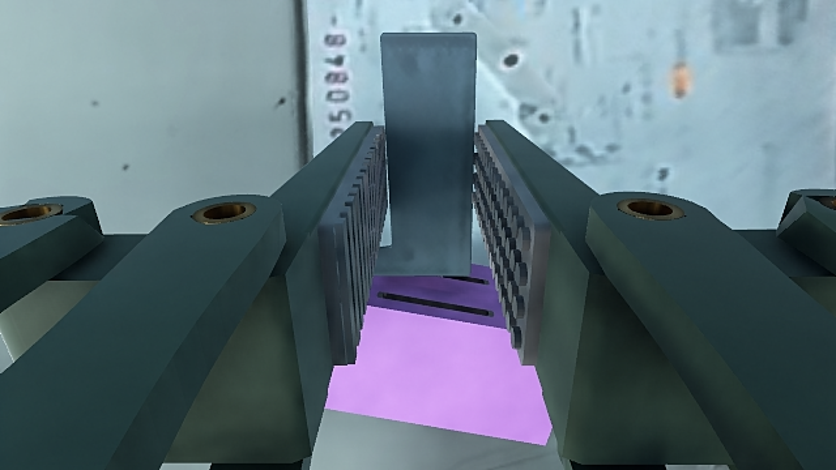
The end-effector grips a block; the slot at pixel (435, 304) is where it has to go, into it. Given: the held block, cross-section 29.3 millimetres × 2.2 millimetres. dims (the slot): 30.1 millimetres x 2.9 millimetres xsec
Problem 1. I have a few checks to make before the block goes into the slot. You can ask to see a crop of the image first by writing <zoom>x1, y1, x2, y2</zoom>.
<zoom>240, 30, 670, 460</zoom>
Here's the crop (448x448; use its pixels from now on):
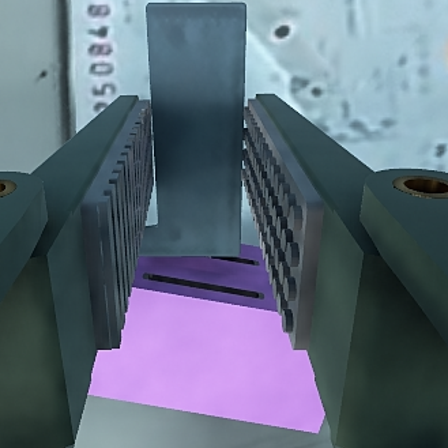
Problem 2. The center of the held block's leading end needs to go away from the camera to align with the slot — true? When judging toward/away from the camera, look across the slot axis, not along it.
No
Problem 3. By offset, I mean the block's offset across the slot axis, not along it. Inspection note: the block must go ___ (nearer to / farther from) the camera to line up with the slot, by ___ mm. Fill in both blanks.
Nearer to, 6.9 mm
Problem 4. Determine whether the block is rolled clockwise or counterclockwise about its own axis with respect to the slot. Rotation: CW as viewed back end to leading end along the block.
Counterclockwise
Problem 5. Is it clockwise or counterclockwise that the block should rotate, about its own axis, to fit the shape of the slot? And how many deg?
Clockwise, 3.1°
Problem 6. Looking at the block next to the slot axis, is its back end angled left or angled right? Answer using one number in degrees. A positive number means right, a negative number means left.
-8.0
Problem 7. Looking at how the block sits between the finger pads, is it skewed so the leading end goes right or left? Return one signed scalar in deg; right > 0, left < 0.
-2.0
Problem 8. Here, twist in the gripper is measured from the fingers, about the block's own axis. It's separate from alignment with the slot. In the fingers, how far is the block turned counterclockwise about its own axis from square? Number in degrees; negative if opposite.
0.4
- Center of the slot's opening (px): (203, 285)
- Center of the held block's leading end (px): (188, 256)
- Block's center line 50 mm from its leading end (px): (193, 70)
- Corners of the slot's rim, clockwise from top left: (149, 273), (258, 292), (259, 298), (147, 279)
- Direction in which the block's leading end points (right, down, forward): [-0.02, 0.92, 0.40]
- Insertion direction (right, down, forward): [-0.16, 0.90, 0.41]
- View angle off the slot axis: 58.2°
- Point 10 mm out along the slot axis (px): (210, 253)
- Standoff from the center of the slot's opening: 4.1 mm
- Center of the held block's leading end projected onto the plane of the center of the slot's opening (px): (185, 269)
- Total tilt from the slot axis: 8.0°
